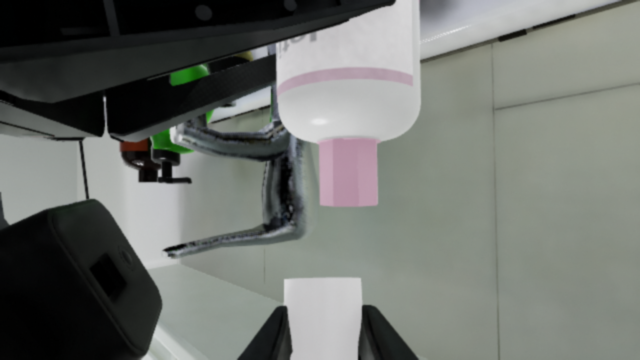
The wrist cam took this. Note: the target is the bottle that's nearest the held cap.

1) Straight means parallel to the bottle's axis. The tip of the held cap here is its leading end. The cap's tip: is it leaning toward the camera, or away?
away
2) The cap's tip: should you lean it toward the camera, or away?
toward
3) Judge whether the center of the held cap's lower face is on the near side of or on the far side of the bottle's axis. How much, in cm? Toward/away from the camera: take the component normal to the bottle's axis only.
Hard to tell from this view: probably between 0.90 cm to the near side and 0.80 cm to the far side. A closer look or another angle would help.
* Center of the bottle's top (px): (349, 204)
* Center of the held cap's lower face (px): (322, 278)
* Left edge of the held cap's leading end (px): (284, 279)
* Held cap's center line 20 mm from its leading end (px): (323, 351)
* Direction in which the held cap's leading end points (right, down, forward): [-0.02, -0.95, 0.32]
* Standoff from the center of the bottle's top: 2.29 cm
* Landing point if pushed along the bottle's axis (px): (321, 205)
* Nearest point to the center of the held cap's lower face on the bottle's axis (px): (350, 278)
